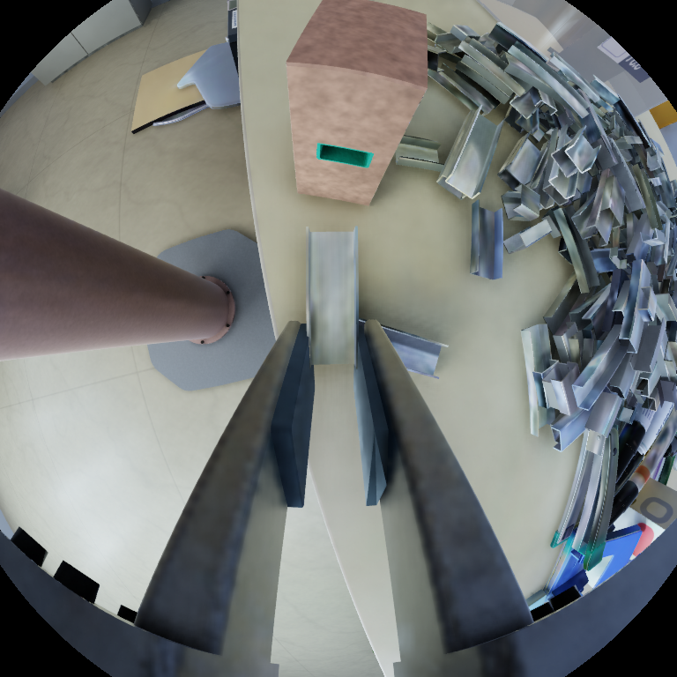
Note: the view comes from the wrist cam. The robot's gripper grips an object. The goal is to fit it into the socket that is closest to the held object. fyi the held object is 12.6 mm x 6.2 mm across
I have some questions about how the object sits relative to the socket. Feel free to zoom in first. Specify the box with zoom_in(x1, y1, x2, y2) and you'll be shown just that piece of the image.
zoom_in(170, 60, 570, 460)
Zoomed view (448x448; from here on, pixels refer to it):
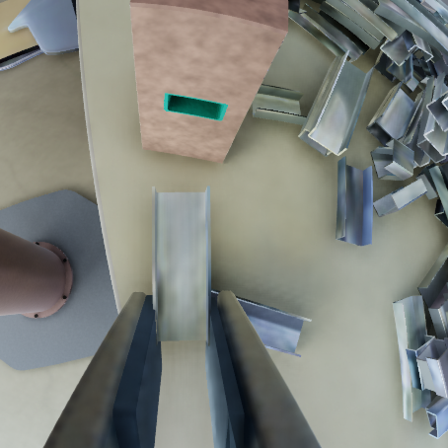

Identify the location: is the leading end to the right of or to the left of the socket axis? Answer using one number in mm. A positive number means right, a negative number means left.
1

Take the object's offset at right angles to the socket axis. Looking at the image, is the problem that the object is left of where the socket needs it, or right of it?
It's right of it.

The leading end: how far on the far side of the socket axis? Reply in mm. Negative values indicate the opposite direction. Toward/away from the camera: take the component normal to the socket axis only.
0

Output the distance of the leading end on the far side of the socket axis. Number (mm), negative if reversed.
0

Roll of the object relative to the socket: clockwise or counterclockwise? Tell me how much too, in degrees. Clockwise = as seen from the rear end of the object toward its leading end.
3.4° counterclockwise

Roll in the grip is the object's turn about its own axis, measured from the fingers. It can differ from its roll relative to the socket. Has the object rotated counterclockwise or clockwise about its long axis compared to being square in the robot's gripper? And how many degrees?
0.6° clockwise

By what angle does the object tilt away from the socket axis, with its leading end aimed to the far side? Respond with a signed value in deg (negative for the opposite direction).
-4.8

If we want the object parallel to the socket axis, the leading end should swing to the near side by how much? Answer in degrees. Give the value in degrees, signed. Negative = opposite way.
-4.8

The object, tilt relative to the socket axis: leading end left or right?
Left

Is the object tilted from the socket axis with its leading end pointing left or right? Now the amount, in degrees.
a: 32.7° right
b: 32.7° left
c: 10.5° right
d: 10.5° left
d

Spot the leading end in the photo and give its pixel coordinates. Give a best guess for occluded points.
x=181, y=189

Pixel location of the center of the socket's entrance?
x=194, y=107

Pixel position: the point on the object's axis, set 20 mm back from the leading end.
x=181, y=276

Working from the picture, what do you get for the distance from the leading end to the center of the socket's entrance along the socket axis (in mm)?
24

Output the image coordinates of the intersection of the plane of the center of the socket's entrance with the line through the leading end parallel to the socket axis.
x=197, y=107

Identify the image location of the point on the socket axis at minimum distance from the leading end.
x=178, y=189

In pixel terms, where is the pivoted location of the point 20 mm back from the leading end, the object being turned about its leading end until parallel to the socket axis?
x=165, y=275
